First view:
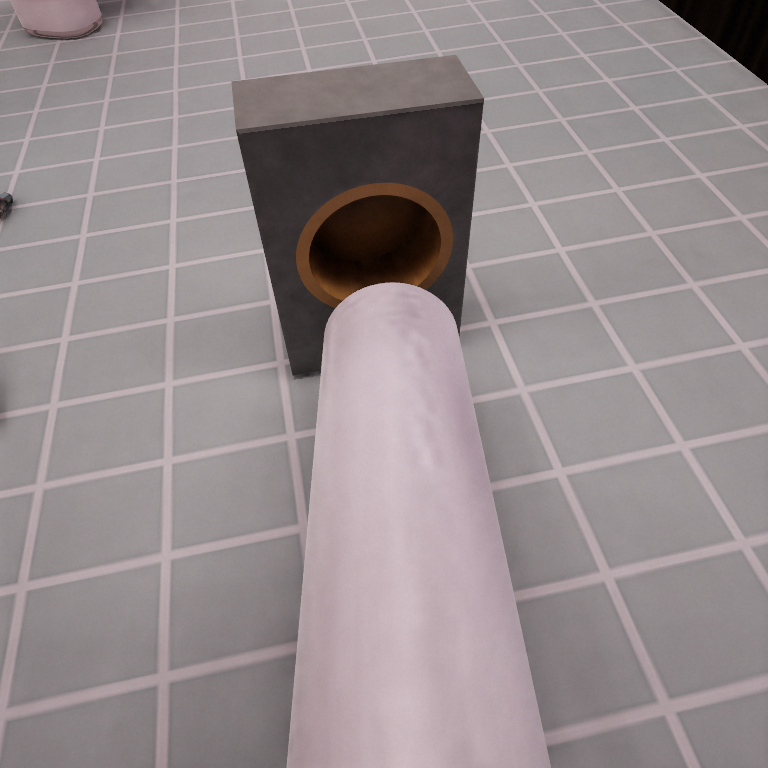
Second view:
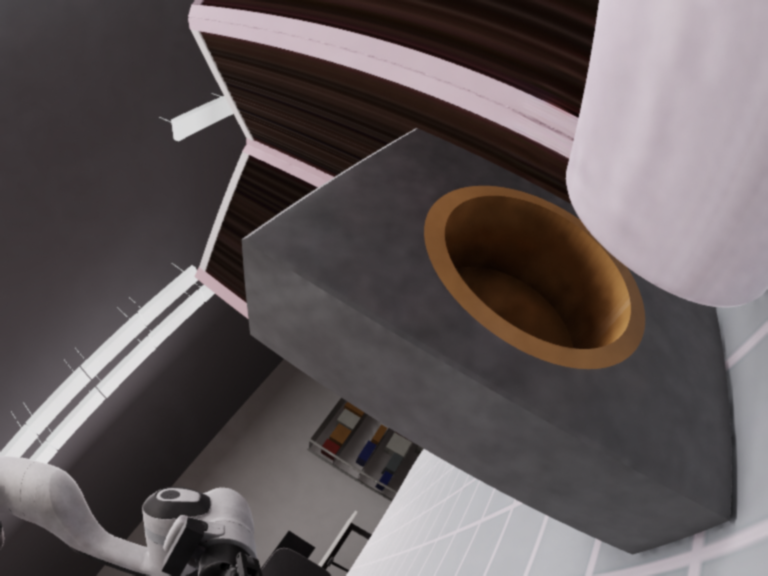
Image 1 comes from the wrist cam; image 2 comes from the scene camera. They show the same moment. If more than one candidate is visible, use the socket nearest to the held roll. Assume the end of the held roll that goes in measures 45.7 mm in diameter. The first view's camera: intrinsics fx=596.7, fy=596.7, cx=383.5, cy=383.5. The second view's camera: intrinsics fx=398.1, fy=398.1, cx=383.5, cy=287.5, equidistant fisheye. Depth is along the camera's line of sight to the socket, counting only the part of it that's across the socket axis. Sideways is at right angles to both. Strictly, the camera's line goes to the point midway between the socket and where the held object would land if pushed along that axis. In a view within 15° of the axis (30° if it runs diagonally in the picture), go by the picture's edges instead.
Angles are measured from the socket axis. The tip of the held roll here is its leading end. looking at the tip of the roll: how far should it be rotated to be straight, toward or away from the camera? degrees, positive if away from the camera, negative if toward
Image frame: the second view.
-11.9°
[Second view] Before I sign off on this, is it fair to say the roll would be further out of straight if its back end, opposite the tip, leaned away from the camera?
No
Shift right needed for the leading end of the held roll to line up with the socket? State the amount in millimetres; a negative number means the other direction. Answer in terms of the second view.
-17.0
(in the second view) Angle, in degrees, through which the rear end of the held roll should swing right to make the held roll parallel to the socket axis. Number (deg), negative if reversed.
9.1
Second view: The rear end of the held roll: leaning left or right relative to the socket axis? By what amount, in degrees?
left, 9.1 degrees
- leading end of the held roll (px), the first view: (390, 338)
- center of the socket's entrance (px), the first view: (375, 254)
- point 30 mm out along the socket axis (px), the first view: (394, 313)
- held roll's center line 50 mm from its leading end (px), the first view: (397, 441)
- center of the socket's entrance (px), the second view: (545, 260)
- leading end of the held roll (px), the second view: (673, 216)
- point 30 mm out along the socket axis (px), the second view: (612, 143)
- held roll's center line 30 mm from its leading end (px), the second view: (730, 70)
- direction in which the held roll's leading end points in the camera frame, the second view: [0.06, 0.65, 0.76]
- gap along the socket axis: 24.1 mm
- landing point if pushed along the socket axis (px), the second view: (610, 299)
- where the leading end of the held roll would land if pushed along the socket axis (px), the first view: (377, 291)
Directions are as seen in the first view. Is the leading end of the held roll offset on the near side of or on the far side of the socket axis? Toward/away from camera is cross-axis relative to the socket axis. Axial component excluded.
far side
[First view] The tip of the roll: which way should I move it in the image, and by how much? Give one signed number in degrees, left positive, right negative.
7.1°
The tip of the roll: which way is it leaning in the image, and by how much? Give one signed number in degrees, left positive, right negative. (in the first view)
-7.1°
